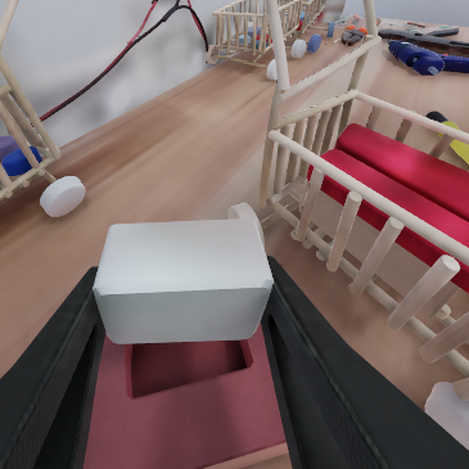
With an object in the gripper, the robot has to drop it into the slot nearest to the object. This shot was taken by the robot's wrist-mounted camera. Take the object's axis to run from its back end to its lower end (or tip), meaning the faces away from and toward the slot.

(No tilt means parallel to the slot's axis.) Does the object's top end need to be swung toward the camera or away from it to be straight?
The top end needs to be swung toward the camera.

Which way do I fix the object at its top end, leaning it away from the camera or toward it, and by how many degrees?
Toward the camera, 3.5°

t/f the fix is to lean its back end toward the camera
true

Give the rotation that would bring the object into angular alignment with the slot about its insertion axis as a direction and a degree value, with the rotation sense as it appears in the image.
anticlockwise 9.0 deg

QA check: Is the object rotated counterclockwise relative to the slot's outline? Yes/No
No

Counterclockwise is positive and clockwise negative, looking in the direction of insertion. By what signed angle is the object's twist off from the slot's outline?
-9.0°
